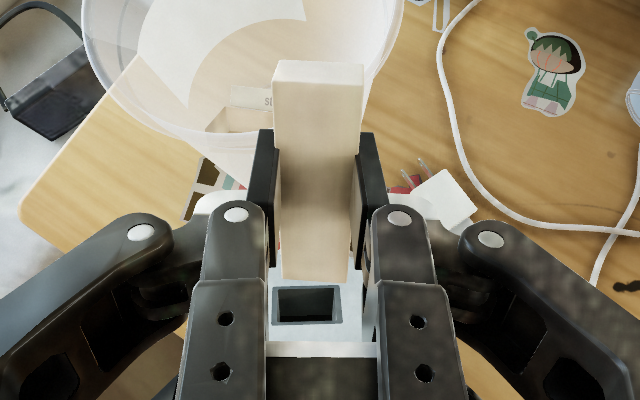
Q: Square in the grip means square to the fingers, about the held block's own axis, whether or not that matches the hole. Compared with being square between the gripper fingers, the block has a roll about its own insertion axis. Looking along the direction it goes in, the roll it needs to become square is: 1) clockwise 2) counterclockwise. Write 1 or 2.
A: 2
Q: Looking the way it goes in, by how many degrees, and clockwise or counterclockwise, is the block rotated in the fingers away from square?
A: It's rotated 5.1° clockwise away from square.
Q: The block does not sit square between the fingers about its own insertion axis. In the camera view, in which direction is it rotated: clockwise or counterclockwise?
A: Clockwise
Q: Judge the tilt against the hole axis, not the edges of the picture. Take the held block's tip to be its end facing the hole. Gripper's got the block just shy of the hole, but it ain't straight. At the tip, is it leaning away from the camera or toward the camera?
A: Toward
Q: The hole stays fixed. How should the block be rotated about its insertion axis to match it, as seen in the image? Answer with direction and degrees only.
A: counterclockwise 7.2 degrees
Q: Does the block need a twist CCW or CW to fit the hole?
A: It needs a 7.2° twist CCW.
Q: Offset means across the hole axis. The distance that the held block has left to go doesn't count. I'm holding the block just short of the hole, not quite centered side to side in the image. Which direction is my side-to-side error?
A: Rightward.
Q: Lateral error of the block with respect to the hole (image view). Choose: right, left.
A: Right
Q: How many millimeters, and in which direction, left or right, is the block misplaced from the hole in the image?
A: 3.2 mm, right
